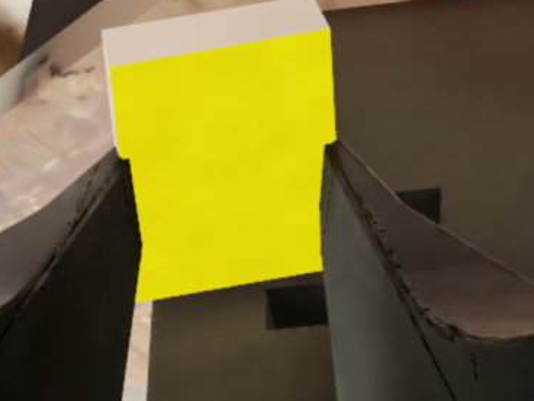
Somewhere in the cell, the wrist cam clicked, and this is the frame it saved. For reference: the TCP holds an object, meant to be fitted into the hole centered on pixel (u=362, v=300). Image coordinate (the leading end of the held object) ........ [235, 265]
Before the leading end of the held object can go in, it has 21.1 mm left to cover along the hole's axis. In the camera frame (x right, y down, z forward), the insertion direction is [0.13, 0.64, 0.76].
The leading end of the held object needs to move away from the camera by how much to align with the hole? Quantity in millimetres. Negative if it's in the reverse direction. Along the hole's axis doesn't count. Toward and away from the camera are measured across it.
0.6

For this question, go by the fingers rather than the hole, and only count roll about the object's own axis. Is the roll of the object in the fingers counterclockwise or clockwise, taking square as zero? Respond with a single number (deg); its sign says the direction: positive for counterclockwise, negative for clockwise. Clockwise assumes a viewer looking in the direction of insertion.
14

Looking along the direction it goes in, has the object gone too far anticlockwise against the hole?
Yes

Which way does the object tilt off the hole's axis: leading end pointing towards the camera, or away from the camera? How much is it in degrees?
towards, 6°

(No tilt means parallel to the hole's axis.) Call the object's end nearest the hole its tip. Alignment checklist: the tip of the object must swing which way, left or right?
right

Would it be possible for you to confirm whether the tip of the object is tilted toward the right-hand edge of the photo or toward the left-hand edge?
It is tilted toward the left-hand edge.

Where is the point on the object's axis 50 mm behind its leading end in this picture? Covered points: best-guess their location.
[242, 37]

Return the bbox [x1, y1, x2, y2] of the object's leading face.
[127, 231, 342, 303]

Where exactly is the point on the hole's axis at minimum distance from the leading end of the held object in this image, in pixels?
[355, 239]

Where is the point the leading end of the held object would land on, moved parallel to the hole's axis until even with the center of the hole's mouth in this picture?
[252, 324]

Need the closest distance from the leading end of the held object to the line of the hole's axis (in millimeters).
22.1 mm
